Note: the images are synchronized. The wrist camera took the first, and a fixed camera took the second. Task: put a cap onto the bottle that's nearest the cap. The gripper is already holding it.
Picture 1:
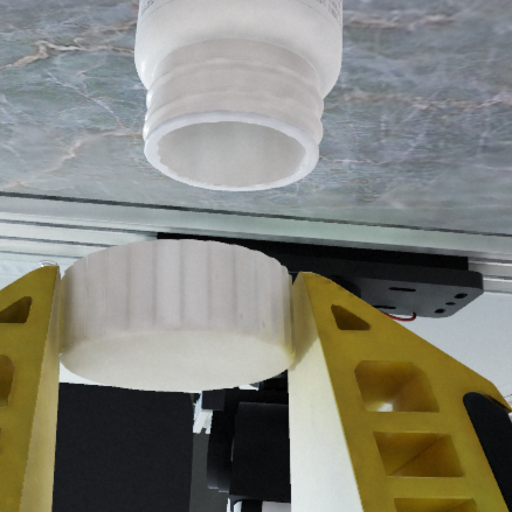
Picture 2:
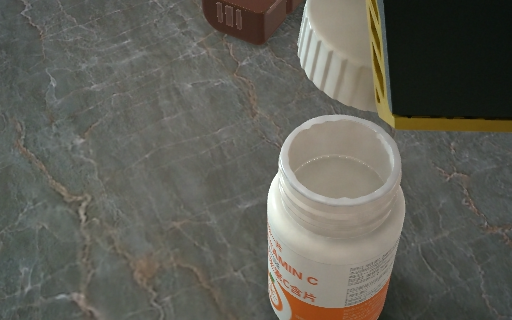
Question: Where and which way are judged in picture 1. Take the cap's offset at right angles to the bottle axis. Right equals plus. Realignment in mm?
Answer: 8.6 mm

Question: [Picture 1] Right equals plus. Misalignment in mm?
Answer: -8.6 mm

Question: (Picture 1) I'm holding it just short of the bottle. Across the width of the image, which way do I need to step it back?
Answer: To the right.

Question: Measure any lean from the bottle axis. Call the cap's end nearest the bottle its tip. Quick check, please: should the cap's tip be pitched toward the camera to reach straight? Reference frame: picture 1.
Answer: Yes

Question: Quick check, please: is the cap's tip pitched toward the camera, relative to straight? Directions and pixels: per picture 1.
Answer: No

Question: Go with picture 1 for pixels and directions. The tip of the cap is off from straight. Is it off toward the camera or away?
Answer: away

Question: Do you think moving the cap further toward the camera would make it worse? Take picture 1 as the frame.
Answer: Yes

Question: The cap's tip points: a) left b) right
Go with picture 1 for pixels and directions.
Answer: a

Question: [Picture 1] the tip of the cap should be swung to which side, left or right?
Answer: right
